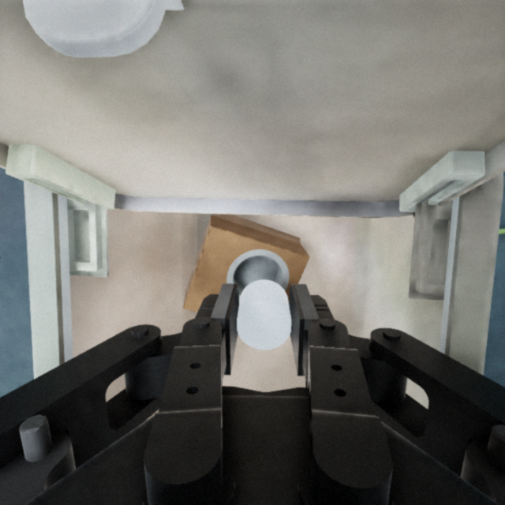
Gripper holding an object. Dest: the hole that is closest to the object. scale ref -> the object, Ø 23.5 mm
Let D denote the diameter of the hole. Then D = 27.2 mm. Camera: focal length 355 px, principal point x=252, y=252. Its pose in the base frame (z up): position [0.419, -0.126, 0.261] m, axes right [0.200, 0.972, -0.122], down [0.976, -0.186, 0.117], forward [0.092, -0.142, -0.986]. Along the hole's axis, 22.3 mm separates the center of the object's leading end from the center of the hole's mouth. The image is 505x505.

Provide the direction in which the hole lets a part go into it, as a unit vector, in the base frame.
[-0.27, -0.17, -0.95]
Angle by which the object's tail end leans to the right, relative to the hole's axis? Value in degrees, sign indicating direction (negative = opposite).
-6
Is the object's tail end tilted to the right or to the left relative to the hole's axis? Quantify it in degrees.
6 degrees left
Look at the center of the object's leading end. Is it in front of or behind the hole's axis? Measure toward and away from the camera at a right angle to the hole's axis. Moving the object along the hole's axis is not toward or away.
Behind
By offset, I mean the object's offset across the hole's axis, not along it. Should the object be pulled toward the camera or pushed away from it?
pulled
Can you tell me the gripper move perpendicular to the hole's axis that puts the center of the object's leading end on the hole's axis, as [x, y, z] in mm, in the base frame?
[-2.1, 0.6, 0.5]
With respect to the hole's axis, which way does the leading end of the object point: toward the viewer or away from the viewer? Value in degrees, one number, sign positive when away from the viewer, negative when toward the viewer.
5
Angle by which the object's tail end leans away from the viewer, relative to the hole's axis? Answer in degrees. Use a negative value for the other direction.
-5
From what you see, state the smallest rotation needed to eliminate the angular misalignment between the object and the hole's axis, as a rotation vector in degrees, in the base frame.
[-7, 5, 1]
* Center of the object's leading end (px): x=263, y=302
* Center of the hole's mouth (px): x=258, y=279
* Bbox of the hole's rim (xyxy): [233, 255, 282, 301]
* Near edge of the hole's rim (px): x=251, y=256
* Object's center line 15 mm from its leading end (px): x=264, y=316
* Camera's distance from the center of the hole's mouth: 19.2 cm
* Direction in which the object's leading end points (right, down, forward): [0.02, -0.29, 0.96]
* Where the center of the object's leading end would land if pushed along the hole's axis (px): x=258, y=282
